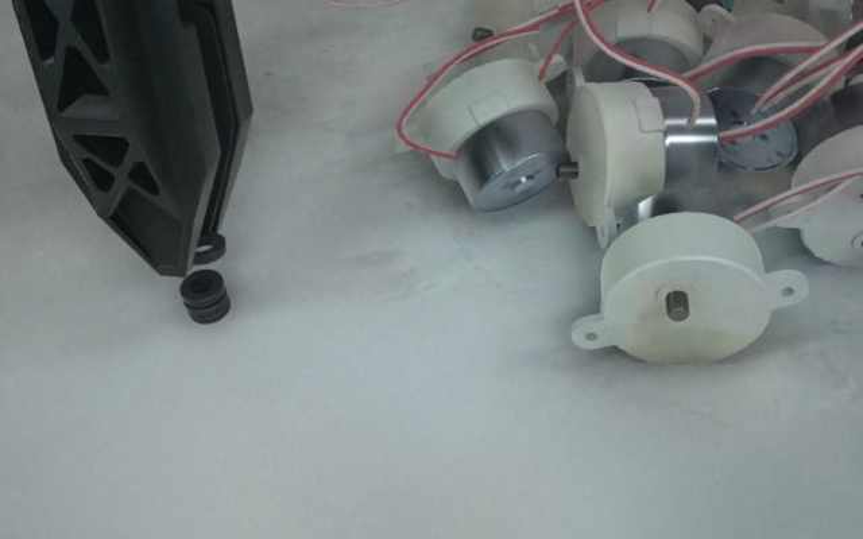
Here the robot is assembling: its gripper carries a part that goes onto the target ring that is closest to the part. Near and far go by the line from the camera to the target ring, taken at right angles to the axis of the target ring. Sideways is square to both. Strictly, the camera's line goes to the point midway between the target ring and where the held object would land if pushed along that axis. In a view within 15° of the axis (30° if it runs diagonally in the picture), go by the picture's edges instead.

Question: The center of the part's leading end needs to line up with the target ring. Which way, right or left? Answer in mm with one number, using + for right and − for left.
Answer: -3

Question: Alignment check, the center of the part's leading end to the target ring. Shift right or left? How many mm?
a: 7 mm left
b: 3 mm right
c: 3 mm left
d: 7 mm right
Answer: c

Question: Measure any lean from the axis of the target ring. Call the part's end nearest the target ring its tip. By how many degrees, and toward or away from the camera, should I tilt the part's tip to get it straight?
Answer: 10 degrees, away from the camera.

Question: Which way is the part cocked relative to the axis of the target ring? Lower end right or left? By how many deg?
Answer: Left, 5 degrees
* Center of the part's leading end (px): (204, 252)
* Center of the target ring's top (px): (201, 284)
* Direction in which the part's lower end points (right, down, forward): [0.08, 0.81, 0.58]
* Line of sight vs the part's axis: 57 degrees
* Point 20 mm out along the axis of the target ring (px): (174, 217)
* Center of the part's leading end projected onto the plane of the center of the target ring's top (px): (216, 283)
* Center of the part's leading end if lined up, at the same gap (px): (188, 253)
